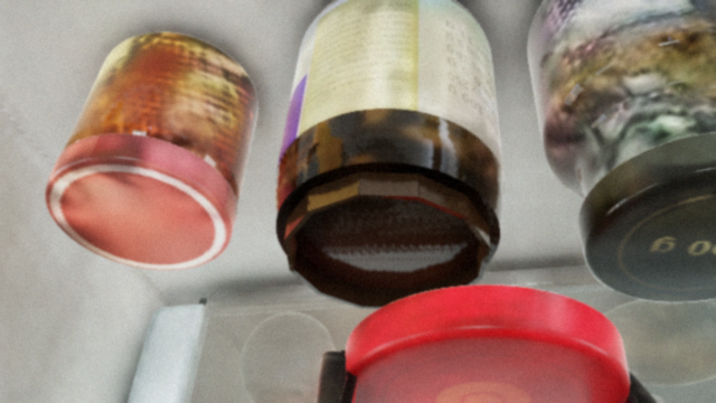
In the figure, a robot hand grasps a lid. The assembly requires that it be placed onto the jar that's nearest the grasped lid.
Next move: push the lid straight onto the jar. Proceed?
No. Shift the lid 23.7 mm to the left and 6.3 mm further from the camera. Then slide it straight on.
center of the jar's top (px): x=385, y=259
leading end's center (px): x=480, y=357
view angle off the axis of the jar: 56 degrees
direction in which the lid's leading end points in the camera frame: [0.06, -0.77, 0.64]
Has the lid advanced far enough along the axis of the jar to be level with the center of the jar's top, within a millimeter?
no
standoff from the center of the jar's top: 32.4 mm
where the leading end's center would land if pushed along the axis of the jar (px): x=472, y=245
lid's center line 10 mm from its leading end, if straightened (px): x=482, y=397
